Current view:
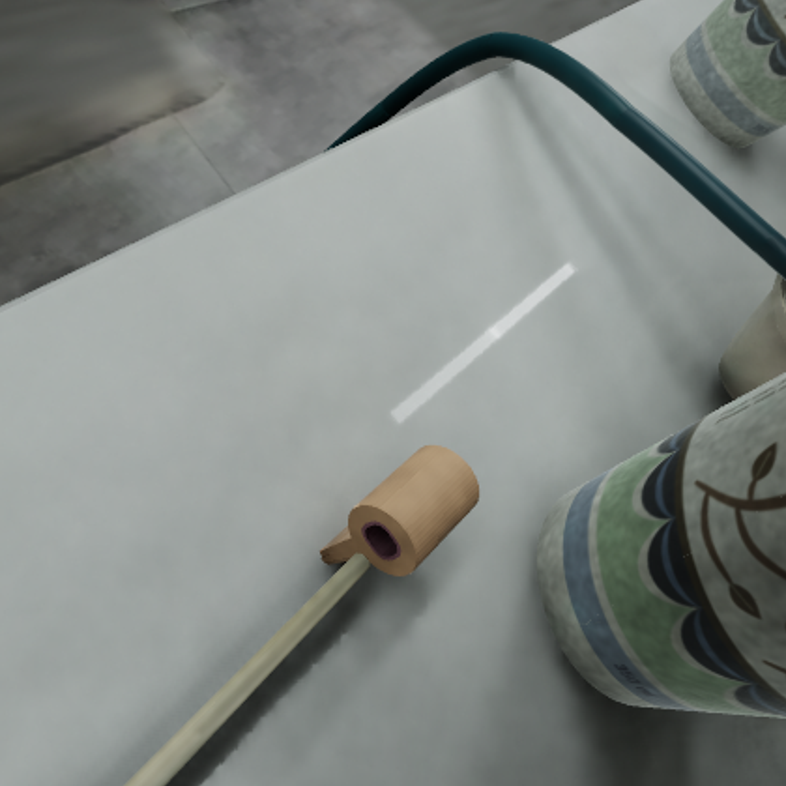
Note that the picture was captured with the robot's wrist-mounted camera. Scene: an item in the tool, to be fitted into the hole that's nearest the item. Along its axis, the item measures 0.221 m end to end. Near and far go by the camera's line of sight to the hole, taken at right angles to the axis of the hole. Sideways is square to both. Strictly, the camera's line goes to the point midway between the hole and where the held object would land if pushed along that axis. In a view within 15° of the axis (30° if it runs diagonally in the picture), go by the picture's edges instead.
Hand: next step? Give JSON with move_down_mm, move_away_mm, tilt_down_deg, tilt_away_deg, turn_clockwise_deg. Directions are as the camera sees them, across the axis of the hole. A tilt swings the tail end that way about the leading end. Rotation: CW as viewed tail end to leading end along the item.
{"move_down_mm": -0.2, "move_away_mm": -7.1, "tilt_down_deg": -1, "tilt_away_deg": -4, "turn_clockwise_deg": 0}

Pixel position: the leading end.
(364, 559)

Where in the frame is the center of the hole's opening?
(381, 541)

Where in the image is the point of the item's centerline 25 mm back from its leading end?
(282, 642)

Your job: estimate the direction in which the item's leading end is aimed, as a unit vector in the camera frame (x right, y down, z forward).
[0.65, -0.51, 0.57]

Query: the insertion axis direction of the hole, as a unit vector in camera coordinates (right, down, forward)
[0.65, -0.45, 0.62]

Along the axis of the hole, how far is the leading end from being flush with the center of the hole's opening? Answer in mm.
1.3 mm

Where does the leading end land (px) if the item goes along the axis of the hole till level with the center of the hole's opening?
(367, 555)

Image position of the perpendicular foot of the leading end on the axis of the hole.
(377, 544)

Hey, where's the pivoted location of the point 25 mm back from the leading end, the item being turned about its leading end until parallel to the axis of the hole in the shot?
(283, 637)
